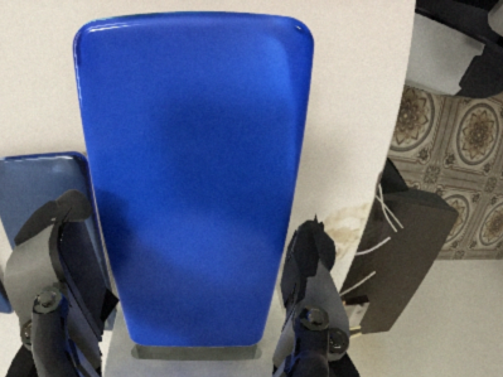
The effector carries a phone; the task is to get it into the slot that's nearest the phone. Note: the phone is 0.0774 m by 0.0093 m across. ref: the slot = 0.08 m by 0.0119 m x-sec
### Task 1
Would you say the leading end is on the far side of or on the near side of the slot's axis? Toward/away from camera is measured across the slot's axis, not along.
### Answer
Far side
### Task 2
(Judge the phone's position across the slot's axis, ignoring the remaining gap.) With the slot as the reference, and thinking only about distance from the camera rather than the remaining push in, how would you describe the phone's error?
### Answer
Further from the camera than the target
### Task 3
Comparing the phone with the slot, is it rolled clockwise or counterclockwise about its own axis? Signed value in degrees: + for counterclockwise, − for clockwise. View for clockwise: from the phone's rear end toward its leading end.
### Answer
-1
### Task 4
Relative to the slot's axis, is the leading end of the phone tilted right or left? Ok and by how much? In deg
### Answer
Right, 1°
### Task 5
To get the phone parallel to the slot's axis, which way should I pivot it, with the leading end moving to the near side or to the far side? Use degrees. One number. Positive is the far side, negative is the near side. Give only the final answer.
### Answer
-1
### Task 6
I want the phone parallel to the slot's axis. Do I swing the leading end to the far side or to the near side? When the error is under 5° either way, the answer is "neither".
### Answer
neither
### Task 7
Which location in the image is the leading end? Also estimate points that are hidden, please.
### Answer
(195, 343)
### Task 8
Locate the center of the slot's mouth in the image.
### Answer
(196, 352)
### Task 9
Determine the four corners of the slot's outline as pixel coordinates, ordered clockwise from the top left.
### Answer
(132, 342), (260, 343), (263, 359), (130, 358)
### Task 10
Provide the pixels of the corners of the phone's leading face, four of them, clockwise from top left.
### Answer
(139, 337), (253, 338), (254, 347), (137, 346)
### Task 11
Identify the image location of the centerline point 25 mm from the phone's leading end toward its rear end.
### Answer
(195, 318)
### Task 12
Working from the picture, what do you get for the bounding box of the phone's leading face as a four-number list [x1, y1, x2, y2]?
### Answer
[137, 337, 254, 347]
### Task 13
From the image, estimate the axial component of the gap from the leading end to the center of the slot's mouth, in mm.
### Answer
7.0 mm
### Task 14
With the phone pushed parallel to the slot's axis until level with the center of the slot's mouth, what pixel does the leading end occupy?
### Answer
(195, 350)
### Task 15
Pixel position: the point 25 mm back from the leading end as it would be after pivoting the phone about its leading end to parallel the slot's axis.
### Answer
(196, 317)
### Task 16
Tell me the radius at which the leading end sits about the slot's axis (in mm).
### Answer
1.7 mm
